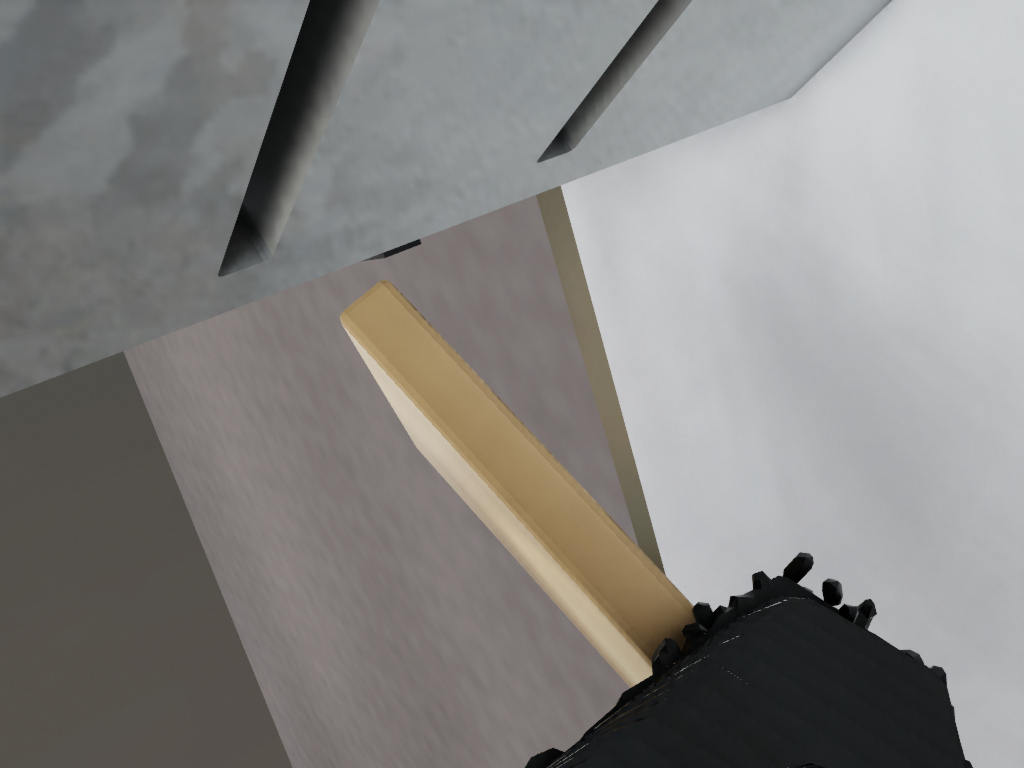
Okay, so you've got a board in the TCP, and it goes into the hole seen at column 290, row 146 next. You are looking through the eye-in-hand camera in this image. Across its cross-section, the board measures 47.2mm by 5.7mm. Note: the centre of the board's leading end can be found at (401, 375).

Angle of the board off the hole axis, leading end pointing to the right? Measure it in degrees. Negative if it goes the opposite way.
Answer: -11.7
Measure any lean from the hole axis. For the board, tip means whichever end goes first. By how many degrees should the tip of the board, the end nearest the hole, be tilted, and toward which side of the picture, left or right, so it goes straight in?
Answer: 11.7° to the right
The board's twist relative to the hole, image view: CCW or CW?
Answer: CCW
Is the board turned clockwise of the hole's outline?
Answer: No.
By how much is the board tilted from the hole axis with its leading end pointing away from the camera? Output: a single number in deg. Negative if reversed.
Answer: +8.8
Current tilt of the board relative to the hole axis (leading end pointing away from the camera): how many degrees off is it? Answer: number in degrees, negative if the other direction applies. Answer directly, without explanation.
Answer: +8.8
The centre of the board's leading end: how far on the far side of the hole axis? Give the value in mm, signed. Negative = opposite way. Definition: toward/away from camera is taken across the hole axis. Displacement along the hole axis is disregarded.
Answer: +24.6
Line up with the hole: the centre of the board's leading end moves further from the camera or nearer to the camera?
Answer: nearer
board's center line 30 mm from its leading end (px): (590, 583)
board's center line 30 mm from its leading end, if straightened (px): (542, 619)
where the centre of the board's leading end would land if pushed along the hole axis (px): (322, 236)
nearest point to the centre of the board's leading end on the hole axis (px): (390, 319)
